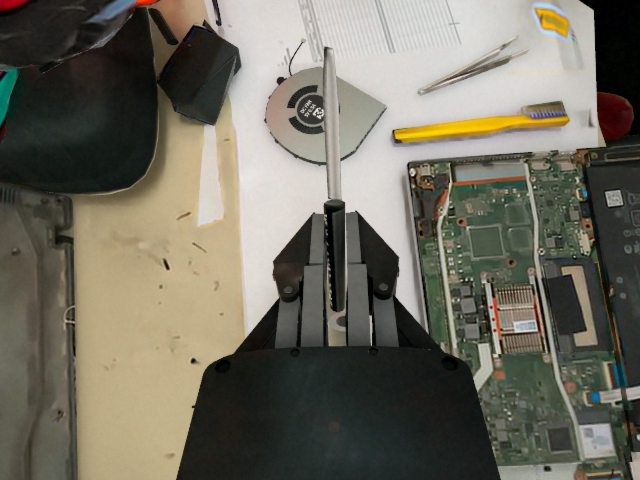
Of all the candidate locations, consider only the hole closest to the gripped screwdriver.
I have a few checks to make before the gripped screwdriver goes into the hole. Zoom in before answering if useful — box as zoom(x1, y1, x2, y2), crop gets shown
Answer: zoom(280, 230, 400, 350)
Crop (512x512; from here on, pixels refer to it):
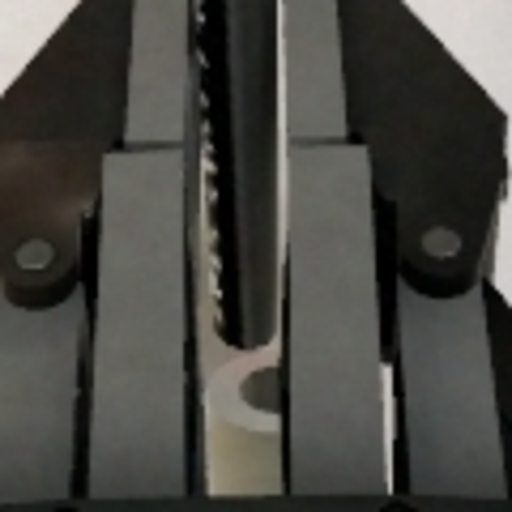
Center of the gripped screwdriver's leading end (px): (245, 322)
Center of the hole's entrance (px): (275, 389)
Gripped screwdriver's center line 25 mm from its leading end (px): (240, 187)
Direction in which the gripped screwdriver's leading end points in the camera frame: [0.05, 0.82, 0.58]
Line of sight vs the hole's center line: 55°
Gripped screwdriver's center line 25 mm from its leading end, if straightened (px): (239, 165)
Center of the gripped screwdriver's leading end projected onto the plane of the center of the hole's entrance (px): (248, 400)

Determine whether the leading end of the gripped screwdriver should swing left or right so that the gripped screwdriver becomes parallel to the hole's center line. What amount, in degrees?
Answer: 0°

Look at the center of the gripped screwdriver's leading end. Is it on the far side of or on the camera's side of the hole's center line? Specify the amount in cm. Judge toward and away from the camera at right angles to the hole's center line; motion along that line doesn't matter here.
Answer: 0.26 cm to the camera's side

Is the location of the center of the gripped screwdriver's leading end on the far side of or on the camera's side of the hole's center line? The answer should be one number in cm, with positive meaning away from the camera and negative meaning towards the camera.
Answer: -0.26

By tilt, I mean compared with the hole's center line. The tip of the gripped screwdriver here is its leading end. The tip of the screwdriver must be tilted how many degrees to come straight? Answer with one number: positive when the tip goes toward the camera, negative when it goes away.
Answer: +12°

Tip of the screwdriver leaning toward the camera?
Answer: No
